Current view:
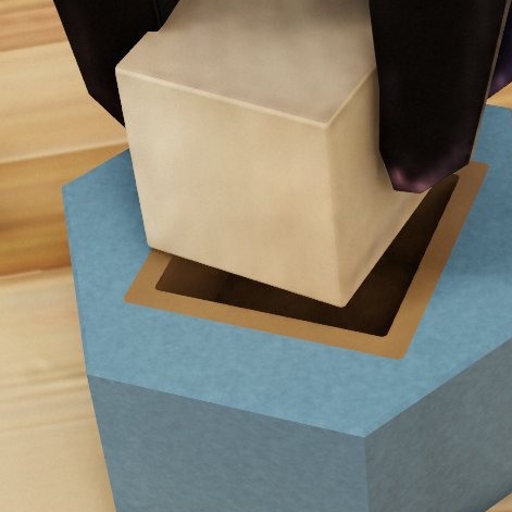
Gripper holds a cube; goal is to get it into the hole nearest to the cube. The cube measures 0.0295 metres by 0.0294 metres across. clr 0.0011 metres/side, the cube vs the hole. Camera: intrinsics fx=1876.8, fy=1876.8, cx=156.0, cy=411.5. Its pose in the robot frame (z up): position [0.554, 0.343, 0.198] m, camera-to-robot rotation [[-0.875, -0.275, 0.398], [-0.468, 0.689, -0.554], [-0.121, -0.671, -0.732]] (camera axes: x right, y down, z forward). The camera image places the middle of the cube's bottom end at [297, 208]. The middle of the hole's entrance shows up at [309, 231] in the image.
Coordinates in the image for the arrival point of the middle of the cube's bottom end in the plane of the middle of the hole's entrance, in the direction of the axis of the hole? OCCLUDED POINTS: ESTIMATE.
[297, 211]

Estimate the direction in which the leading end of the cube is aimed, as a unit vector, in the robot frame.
[-0.02, 0.00, -1.00]

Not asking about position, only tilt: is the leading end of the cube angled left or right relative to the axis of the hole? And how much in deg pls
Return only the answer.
Right, 0.9°

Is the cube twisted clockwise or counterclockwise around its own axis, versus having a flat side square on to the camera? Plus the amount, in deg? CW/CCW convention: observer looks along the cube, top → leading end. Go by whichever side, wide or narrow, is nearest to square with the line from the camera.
Clockwise, 32.8°

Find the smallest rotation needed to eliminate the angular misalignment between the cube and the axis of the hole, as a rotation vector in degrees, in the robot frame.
[0, -1, 0]

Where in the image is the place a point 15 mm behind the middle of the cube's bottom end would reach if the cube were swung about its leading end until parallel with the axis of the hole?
[289, 120]

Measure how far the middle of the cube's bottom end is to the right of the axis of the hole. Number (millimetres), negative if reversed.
-1.3

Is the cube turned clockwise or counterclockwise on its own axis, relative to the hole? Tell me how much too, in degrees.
Clockwise, 8.6°

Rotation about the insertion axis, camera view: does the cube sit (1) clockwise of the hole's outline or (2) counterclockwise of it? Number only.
1

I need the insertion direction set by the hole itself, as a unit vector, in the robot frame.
[0.00, 0.00, -1.00]

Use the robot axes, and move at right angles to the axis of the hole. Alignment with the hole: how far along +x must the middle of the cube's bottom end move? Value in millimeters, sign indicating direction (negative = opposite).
-3.1

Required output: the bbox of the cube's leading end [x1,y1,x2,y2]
[146, 117, 446, 311]

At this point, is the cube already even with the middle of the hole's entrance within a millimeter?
Yes

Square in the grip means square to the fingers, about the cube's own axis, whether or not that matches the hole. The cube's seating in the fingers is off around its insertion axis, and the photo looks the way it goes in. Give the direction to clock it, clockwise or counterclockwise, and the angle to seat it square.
counterclockwise, 8.3°

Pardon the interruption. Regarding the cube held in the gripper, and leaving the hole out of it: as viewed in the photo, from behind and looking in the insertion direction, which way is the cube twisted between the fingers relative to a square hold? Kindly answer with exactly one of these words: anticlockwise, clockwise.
clockwise

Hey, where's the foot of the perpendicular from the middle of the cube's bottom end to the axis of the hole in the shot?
[309, 228]

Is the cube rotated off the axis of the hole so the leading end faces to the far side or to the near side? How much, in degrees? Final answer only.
Near side, 0.4°

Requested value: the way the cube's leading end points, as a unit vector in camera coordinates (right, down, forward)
[0.14, 0.67, 0.73]

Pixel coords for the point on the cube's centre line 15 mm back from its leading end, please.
[287, 119]

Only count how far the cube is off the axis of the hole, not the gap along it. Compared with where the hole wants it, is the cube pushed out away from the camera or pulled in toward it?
Pushed out

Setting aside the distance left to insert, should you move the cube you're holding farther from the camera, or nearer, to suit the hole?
Nearer

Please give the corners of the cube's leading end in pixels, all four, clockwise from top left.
[256, 117], [446, 169], [343, 311], [146, 248]

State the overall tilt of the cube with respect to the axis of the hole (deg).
1.0°
